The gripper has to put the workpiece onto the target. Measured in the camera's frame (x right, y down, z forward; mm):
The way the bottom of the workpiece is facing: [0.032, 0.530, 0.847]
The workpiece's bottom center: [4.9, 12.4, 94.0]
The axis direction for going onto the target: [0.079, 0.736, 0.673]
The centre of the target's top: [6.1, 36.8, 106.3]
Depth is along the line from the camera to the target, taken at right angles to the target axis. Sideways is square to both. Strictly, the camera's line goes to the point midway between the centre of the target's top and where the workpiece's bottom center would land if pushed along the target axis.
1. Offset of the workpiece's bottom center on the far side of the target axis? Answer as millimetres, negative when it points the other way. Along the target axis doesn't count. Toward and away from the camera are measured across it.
7
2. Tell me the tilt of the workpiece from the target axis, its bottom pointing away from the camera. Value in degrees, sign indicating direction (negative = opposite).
16
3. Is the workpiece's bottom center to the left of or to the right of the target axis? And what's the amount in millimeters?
Right, 1 mm
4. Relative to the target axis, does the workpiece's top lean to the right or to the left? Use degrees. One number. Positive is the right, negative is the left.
2
